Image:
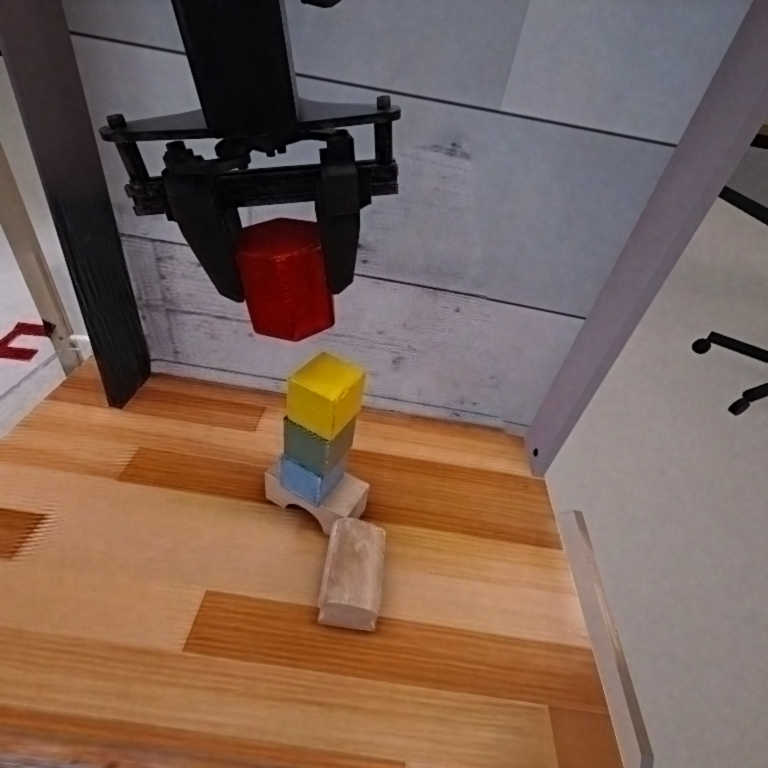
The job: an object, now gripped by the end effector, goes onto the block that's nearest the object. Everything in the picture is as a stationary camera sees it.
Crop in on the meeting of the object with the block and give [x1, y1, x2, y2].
[170, 140, 460, 430]
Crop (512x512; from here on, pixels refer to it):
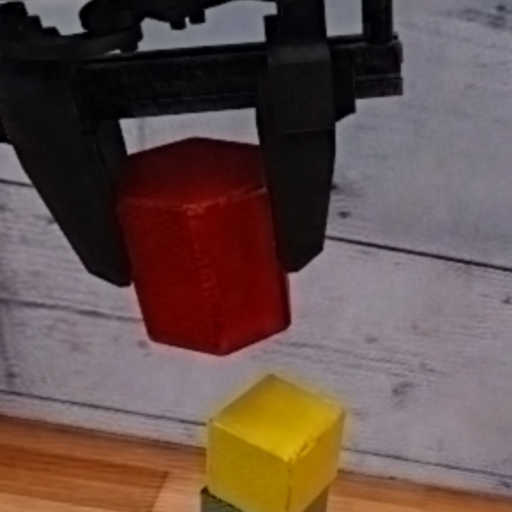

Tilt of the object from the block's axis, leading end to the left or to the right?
right

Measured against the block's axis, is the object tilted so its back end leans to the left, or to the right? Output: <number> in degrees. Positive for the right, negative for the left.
-10.1

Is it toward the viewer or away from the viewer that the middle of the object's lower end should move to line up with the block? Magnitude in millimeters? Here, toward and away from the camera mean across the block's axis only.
toward, 12.7 mm

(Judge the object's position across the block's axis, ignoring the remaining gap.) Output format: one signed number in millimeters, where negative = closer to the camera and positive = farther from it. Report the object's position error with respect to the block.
12.7
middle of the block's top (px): (279, 412)
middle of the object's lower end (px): (221, 312)
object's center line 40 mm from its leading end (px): (193, 171)
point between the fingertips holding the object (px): (210, 254)
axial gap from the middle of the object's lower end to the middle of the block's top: 23.8 mm
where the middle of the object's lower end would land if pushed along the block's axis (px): (220, 382)
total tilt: 10.2°
